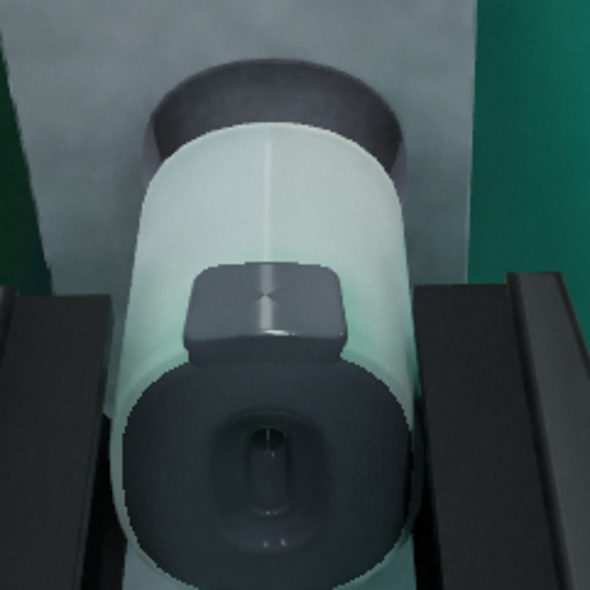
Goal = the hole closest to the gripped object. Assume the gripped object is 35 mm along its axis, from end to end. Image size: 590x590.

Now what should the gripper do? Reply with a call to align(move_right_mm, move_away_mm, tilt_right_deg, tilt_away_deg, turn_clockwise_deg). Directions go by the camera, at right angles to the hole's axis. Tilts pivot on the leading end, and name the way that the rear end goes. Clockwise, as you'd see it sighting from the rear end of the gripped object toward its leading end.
align(-0.1, -3.9, -1, 8, 0)
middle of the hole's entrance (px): (275, 179)
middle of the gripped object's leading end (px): (272, 248)
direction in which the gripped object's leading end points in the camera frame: [-0.05, -0.48, 0.88]
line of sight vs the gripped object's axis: 33 degrees
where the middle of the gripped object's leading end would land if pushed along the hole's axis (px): (274, 207)
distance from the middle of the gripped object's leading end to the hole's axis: 3.9 mm
